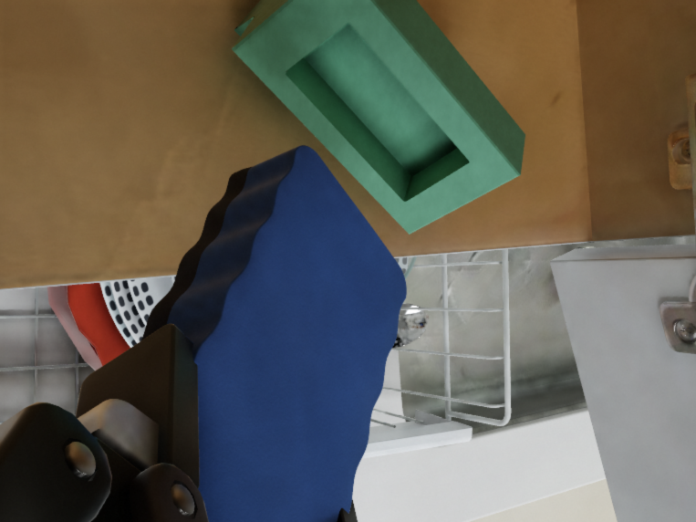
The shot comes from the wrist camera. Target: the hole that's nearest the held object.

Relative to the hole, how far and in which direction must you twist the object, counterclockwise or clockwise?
Twist it 10° counterclockwise.
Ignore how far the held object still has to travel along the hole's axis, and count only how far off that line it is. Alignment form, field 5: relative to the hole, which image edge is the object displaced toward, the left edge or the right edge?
Left edge
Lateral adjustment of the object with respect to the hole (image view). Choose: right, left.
Right
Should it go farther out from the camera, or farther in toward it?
Farther in toward the camera, 2.2 mm.
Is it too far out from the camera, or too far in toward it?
Too far out from the camera, 2.2 mm.
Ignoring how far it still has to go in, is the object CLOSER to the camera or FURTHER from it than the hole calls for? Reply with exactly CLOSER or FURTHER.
FURTHER
